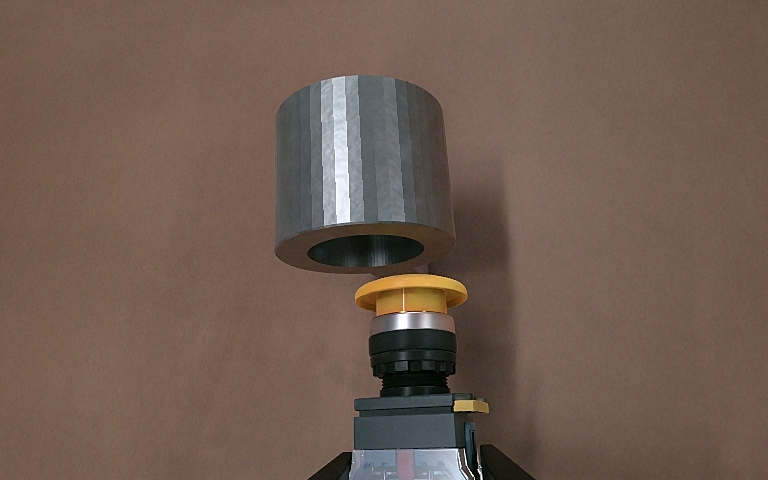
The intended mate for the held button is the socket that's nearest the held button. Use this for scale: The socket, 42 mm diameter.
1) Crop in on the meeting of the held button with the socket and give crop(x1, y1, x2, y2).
crop(200, 80, 600, 480)
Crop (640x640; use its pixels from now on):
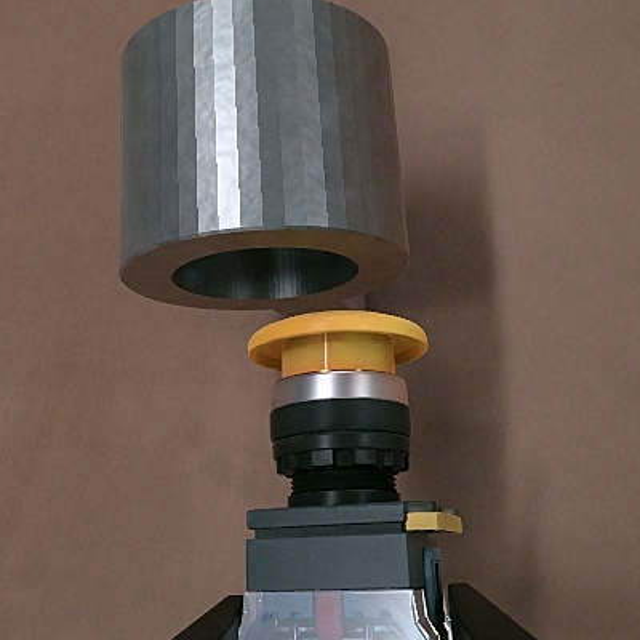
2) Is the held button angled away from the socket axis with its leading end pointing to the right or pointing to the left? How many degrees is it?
Right, 2°
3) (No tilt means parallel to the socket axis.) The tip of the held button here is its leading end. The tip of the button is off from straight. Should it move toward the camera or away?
toward
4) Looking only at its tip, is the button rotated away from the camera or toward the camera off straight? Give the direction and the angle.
Away from the camera, 4°
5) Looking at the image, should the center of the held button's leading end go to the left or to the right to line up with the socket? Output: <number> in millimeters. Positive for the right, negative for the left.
-15
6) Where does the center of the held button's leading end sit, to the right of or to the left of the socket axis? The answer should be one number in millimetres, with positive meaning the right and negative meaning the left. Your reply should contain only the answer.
15
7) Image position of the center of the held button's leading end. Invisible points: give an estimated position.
(336, 327)
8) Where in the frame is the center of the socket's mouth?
(265, 276)
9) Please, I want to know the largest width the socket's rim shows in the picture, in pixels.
187 px
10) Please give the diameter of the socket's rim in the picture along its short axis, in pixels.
52 px
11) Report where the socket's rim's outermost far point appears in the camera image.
(270, 299)
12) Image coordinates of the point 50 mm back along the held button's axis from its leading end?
(347, 569)
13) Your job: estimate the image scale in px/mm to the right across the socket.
4.4
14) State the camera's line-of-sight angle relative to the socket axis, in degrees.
74°
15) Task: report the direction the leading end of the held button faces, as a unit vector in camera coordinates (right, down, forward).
[-0.03, -0.93, 0.36]
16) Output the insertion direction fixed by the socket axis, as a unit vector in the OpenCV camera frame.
[-0.06, -0.95, 0.30]
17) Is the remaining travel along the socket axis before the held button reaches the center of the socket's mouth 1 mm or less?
No
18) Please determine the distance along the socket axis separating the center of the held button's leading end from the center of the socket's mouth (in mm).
13 mm
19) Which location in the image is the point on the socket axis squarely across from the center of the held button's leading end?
(268, 331)
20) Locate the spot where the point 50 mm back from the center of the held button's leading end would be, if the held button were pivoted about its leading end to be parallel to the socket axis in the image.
(354, 568)
